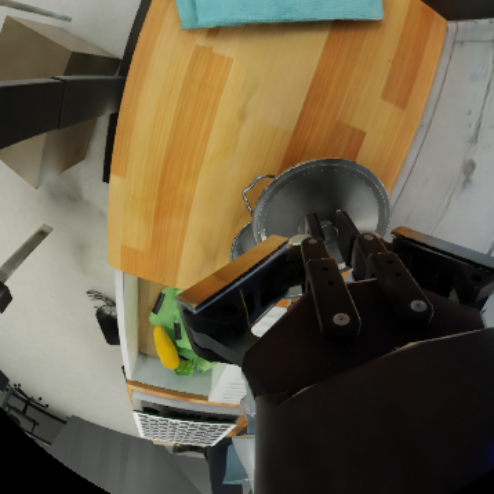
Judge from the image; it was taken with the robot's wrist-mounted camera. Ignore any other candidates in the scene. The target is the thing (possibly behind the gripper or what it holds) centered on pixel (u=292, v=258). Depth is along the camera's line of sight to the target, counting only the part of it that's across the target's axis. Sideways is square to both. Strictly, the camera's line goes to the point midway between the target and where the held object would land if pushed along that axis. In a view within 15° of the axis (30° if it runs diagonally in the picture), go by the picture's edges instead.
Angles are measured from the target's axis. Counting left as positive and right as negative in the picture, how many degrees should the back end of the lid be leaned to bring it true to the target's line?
-8°

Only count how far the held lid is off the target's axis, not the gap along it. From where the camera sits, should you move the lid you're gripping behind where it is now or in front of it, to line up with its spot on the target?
Behind

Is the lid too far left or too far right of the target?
right

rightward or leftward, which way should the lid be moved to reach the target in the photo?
leftward

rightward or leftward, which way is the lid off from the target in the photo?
rightward
